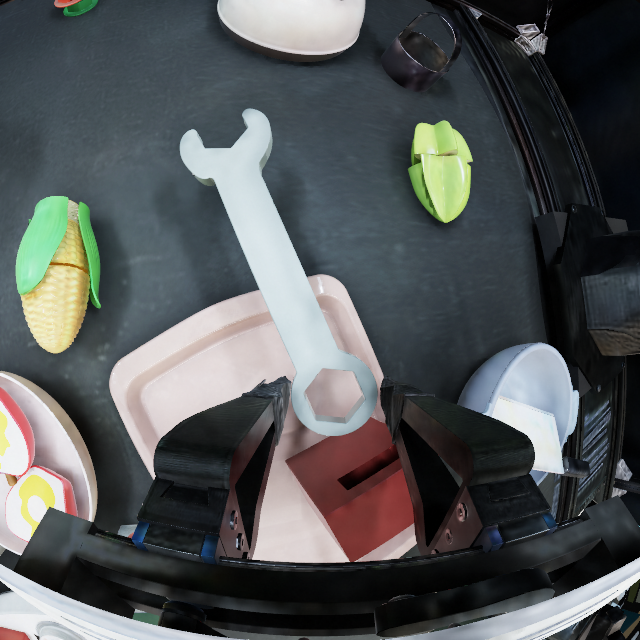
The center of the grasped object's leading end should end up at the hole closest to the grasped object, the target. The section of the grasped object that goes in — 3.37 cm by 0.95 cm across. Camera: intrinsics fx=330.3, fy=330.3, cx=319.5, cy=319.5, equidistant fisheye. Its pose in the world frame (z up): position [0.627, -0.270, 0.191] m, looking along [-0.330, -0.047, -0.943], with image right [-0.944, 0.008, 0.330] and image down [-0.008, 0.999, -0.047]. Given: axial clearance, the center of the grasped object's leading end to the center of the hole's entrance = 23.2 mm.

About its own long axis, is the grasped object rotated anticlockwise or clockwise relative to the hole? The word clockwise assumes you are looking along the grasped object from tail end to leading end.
Clockwise
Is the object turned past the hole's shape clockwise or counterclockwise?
clockwise
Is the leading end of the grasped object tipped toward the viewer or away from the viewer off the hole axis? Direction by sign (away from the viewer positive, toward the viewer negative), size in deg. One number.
-3
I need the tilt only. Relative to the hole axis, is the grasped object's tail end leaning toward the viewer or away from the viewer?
Away
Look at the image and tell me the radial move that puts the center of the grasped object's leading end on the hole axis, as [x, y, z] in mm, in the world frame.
[-3.3, -1.5, 1.2]
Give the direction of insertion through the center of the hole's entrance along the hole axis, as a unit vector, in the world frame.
[-0.40, 0.92, 0.00]
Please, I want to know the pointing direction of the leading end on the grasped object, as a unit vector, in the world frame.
[-0.40, 0.91, 0.06]
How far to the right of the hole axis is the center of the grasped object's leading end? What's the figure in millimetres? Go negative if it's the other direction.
-4
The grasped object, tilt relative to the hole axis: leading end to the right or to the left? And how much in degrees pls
Right, 1 degree
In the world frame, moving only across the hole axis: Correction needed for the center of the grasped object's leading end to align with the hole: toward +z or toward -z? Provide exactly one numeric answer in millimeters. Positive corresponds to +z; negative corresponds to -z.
1
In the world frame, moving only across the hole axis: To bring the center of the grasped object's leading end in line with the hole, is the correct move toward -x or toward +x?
-x
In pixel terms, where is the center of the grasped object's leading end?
(350, 429)
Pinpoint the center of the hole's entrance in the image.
(375, 465)
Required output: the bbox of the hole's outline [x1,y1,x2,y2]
[336, 441, 412, 490]
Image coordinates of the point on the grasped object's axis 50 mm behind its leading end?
(305, 328)
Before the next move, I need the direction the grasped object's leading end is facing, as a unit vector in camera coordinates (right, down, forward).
[0.41, 0.91, 0.03]
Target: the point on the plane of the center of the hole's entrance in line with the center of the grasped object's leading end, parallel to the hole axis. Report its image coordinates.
(367, 468)
